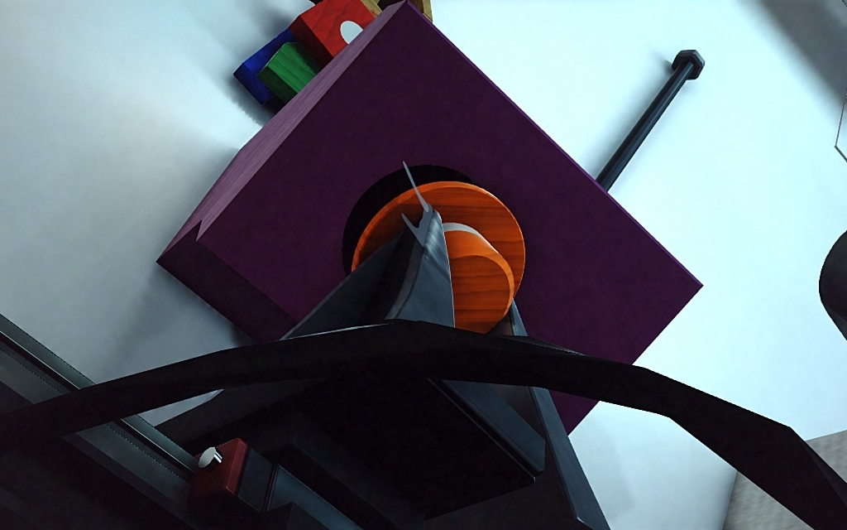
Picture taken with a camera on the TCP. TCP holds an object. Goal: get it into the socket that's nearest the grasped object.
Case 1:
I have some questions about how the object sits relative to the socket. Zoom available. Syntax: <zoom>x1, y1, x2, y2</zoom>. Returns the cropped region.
<zoom>280, 70, 560, 350</zoom>
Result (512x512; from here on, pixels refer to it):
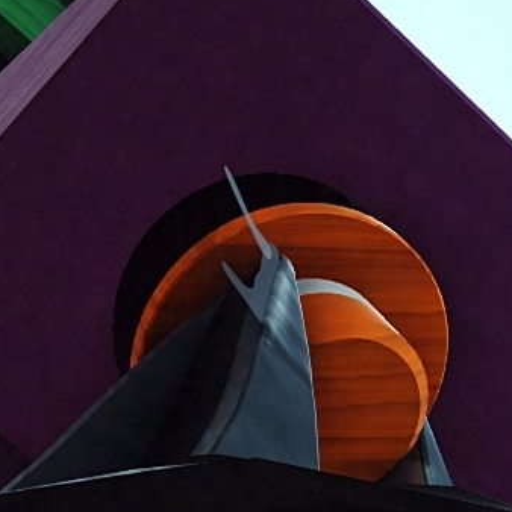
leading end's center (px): [288, 357]
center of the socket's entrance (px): [264, 325]
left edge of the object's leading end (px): [129, 373]
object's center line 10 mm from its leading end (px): [319, 394]
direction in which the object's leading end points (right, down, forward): [-0.31, -0.40, 0.86]
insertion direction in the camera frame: [-0.18, -0.21, 0.96]

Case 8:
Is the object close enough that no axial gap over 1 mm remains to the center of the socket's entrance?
no
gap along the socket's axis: 19.1 mm
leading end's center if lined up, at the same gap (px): [295, 358]
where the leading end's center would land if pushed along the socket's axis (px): [257, 323]

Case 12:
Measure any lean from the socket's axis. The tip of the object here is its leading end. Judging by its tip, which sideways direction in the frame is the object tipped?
Left

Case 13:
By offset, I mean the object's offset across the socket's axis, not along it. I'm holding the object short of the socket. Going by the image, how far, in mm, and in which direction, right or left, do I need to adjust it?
0.9 mm, right

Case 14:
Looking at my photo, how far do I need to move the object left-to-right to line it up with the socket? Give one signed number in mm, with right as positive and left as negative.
+0.9 mm

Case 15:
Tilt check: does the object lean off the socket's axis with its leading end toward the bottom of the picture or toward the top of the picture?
up

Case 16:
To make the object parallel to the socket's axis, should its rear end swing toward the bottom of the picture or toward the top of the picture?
up
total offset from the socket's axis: 0.9 mm
